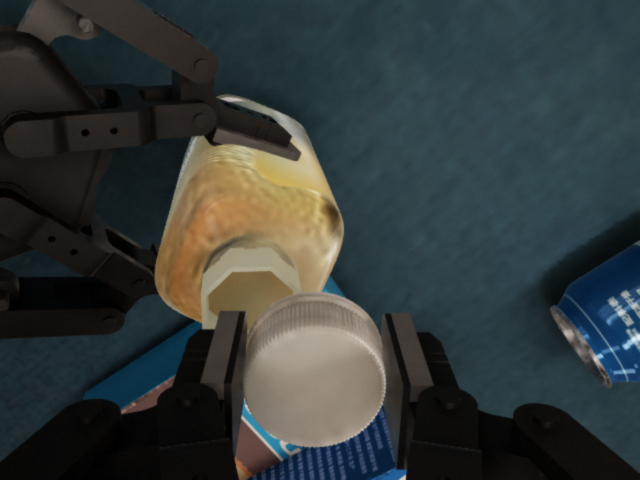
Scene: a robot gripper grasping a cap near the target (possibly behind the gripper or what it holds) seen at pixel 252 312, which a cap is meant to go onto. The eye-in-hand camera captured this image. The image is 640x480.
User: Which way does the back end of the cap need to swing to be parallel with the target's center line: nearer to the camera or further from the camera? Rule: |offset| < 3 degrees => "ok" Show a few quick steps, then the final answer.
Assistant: If it were straight, the cap would be seen about 32° from end-on
It's seen about 30° from end-on
Its back end leans 32 - 30 = 2° nearer to the camera, so its leading end points further from the camera
Answer: ok
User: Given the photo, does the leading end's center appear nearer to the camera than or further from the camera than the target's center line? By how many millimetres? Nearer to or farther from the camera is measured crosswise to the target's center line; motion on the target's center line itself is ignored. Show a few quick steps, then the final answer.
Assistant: Leading end at [313, 353], target at [252, 312]
Gap along the axis ≈ 20.2 mm
Pushed straight on, it lands at [306, 317]
Its miss has a component of 12.7 px further from the camera
Scale that way ≈ 3.01 px/mm
Offset = 12.7 / 3.01 = 4.2 mm
Answer: further, 4.2 mm
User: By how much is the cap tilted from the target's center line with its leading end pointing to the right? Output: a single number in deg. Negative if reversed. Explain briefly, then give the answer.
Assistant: Leading end at [313, 353]
10 mm back along its center line: [314, 373]
If it were straight, that would be at [318, 373]
The difference has a component of 3.5 px to the left
At about 3.92 px/mm, that's 3.5 / 3.92 = 0.9 mm
Its back end leans asin(0.9 / 10) = 5° that way, so its leading end points to the right
Answer: 5
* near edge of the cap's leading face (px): [306, 291]
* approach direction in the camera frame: [-0.12, -0.37, 0.92]
